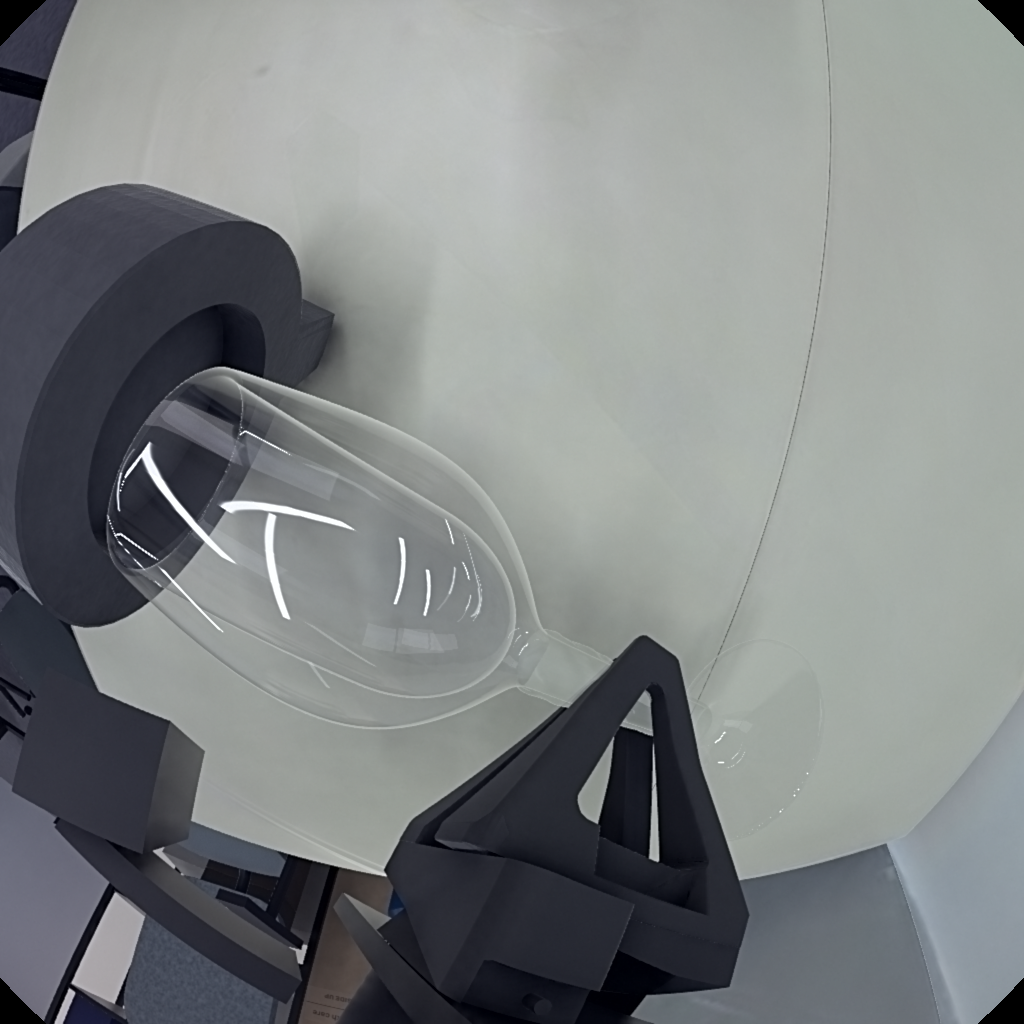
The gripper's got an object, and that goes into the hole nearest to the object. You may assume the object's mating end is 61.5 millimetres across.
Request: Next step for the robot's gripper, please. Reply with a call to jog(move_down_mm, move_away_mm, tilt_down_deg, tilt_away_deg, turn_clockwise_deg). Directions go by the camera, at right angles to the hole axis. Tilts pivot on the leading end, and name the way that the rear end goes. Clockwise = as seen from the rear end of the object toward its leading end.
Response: jog(-8.2, -4.9, 0, -1, 0)
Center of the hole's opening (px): (187, 437)
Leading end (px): (181, 473)
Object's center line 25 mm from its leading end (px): (260, 521)
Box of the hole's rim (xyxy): [88, 303, 265, 562]
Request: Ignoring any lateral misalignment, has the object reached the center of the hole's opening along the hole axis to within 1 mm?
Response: Yes
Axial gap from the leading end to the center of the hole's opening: 0.9 mm
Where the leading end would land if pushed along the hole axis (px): (178, 472)
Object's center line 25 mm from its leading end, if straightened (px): (259, 521)
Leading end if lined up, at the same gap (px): (189, 439)
